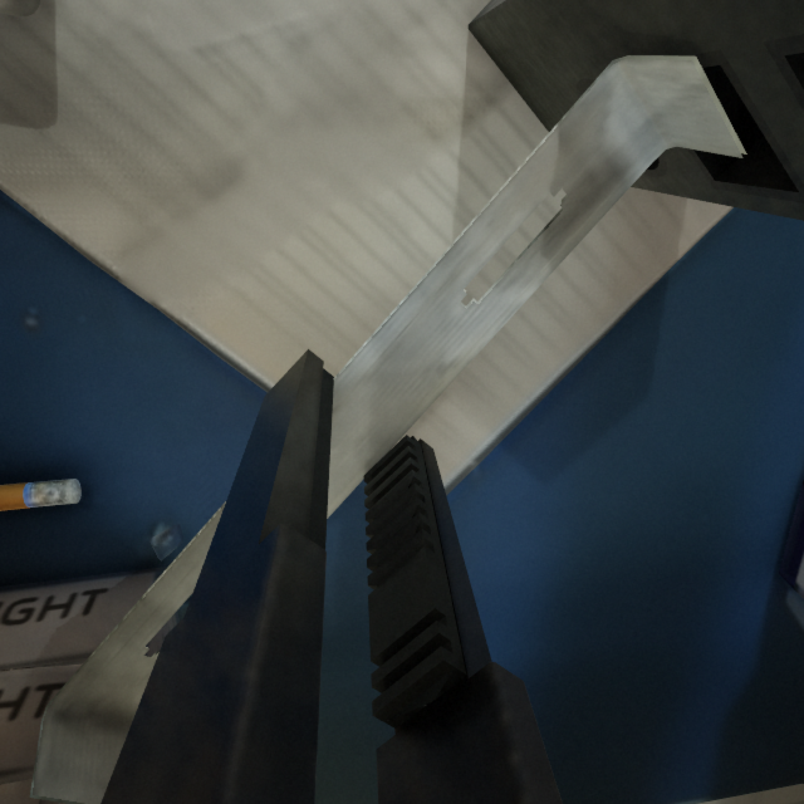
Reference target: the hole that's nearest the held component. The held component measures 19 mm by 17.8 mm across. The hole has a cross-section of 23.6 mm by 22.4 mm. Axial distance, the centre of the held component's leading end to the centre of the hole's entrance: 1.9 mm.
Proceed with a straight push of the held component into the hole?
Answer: No. Tilt the held component's rear end 4.4 deg up in the image and 3.4 deg farther from the camera, pivoting on its leading end. Twist it 12.5 deg counterclockwise, as seen from its rear end. Move the held component 7.1 mm down in the image and 2.0 mm farther from the camera. Then slide it straight in.
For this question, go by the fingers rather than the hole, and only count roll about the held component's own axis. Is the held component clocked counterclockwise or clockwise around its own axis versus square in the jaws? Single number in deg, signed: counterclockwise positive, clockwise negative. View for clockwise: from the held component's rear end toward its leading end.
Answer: -12.4
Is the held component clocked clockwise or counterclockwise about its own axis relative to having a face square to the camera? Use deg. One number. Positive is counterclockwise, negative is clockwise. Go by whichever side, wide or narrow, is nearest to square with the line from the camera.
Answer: -34.2
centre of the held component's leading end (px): [680, 103]
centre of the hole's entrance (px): [717, 131]
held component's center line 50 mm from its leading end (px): [466, 340]
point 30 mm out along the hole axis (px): [574, 265]
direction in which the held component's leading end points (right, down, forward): [0.66, -0.74, -0.14]
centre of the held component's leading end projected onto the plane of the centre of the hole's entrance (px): [690, 94]
